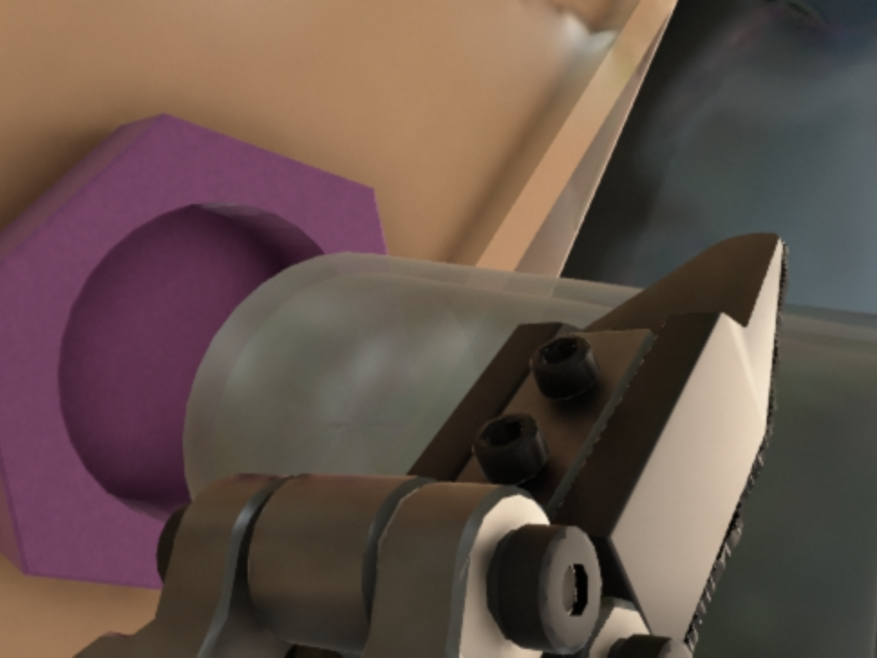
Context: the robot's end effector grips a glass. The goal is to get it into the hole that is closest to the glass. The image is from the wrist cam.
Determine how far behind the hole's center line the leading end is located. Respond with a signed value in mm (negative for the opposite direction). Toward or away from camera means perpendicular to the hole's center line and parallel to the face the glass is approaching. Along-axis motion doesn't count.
9
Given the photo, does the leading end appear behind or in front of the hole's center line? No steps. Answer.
Behind
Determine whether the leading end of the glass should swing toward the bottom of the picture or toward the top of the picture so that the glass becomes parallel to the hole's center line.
Down
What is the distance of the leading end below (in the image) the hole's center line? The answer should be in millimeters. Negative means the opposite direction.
5
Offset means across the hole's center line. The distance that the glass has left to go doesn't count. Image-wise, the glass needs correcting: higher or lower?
Higher
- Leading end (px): [341, 417]
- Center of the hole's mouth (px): [220, 360]
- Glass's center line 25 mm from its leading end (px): [418, 451]
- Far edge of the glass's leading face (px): [468, 445]
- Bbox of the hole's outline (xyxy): [59, 203, 356, 524]
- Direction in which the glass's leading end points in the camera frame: [-0.57, -0.01, 0.82]
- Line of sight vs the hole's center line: 24.0°
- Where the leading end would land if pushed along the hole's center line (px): [253, 395]
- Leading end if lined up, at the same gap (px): [304, 377]
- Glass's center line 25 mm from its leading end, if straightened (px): [418, 437]
